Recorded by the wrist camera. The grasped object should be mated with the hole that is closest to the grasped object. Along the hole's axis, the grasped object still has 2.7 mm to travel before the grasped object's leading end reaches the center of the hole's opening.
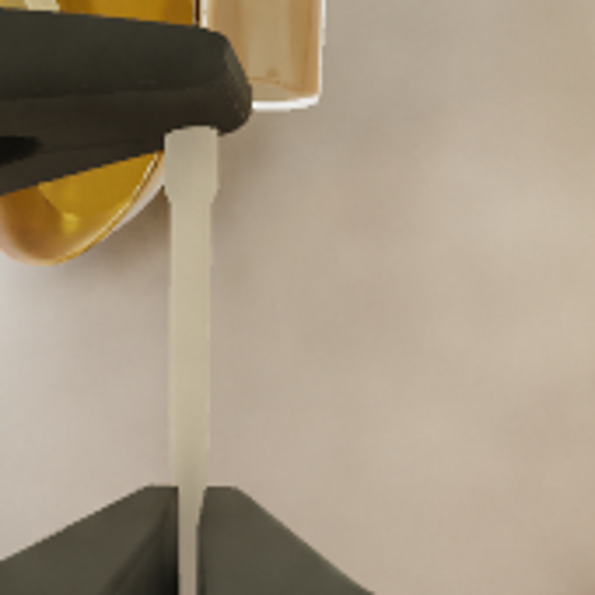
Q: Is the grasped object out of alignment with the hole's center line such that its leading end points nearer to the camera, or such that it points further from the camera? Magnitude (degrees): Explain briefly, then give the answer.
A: If it were straight, the grasped object would be seen about 78° from end-on
It's seen about 88° from end-on
Its rear end leans 88 - 78 = 10° further from the camera, so its leading end points nearer to the camera
Final answer: 10 degrees nearer
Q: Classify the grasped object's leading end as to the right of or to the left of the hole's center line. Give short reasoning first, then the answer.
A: Leading end at [191, 124], hole at [259, 91]
Gap along the axis ≈ 2.7 mm
Pushed straight in, it lands at [192, 90]
Its miss has a component of 66.6 px to the left
Scale that way ≈ 13.21 px/mm
Offset = 66.6 / 13.21 = 5.0 mm
Final answer: Left
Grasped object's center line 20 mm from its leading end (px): [189, 381]
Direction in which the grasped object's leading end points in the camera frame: [0.01, -0.97, -0.25]
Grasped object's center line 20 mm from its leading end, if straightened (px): [184, 388]
